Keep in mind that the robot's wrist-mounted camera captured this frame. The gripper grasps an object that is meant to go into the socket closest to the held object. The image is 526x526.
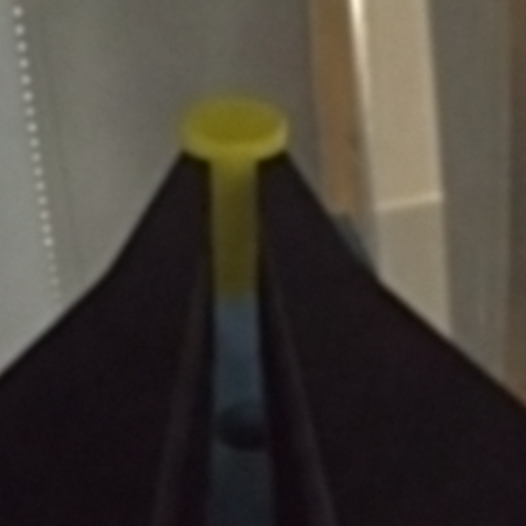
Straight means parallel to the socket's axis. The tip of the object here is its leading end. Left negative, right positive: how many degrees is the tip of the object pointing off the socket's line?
-4°
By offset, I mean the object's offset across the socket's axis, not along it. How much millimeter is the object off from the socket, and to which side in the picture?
2.4 mm to the left
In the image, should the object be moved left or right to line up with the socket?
Right
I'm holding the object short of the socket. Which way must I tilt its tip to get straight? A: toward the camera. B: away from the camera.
A
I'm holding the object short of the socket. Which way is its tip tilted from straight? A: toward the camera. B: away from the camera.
B
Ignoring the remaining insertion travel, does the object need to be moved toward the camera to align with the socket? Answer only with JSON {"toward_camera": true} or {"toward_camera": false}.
{"toward_camera": false}
